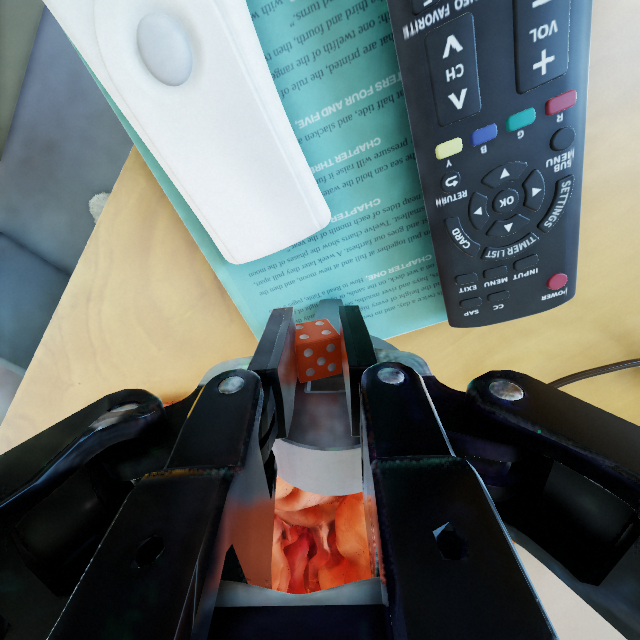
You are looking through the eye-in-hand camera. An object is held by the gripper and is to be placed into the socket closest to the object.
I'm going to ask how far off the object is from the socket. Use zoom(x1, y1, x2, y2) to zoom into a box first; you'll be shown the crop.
zoom(240, 270, 380, 410)
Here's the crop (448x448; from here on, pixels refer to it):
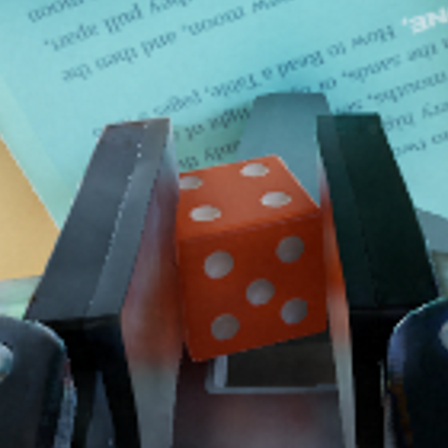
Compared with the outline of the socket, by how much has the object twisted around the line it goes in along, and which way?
Anticlockwise, 19°.
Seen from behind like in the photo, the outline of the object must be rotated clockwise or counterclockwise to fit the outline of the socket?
clockwise
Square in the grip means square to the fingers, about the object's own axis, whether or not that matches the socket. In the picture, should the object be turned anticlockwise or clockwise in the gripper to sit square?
clockwise
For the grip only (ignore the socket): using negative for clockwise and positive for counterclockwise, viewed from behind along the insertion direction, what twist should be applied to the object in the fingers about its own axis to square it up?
-17°
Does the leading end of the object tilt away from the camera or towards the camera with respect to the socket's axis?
towards
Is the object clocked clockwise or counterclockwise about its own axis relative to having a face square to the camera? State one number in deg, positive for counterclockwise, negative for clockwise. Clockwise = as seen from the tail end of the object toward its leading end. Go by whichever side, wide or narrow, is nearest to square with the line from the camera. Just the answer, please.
+13
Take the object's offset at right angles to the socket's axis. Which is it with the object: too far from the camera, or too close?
Too far from the camera, 2.8 mm.
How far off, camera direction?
2.8 mm too far from the camera.
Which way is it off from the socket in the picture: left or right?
Left
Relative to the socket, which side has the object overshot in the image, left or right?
Left
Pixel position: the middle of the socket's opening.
x=293, y=332
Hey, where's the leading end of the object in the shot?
x=242, y=311
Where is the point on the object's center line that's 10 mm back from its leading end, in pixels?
x=235, y=231
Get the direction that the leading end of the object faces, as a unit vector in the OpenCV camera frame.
[0.07, 0.90, 0.42]
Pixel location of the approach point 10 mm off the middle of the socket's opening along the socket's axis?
x=289, y=256
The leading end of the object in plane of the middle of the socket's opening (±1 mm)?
yes
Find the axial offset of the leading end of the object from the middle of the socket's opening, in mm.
1.0 mm
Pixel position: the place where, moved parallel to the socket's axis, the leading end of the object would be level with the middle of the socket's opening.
x=243, y=318
